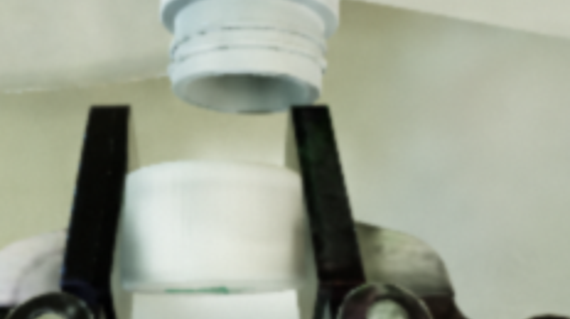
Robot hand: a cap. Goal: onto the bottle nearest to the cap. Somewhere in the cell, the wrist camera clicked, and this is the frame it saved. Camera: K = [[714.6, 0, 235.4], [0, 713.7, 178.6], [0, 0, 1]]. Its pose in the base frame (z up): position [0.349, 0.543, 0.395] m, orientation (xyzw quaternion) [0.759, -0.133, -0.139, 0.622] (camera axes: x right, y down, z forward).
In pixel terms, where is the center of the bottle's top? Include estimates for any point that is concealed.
x=246, y=94
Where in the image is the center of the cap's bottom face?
x=212, y=181
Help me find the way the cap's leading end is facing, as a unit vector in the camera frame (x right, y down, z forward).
[-0.02, -0.97, 0.23]
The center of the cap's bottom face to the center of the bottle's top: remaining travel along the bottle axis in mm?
15.9 mm
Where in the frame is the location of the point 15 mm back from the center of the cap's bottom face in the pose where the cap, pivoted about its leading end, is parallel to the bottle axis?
x=207, y=275
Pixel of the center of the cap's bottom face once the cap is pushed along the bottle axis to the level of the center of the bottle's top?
x=217, y=86
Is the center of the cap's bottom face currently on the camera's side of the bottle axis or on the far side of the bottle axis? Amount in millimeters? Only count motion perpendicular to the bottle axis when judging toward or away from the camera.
camera's side, 3.8 mm
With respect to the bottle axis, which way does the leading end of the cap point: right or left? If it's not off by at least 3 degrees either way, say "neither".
left
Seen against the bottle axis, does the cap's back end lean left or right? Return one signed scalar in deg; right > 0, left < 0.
3.8
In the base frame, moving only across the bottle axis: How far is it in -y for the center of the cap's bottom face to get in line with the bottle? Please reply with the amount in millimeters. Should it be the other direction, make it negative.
5.4
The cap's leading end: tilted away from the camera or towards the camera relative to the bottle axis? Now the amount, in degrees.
away, 2.8 degrees
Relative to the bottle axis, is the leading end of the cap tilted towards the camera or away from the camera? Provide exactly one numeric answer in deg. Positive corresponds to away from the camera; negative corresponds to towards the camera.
2.8
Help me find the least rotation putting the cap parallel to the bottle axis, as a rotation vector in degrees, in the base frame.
[1, -5, 0]
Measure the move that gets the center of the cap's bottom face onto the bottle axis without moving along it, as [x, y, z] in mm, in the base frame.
[2.9, -5.4, 0.0]
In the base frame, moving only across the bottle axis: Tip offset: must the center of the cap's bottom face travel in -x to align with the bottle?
no
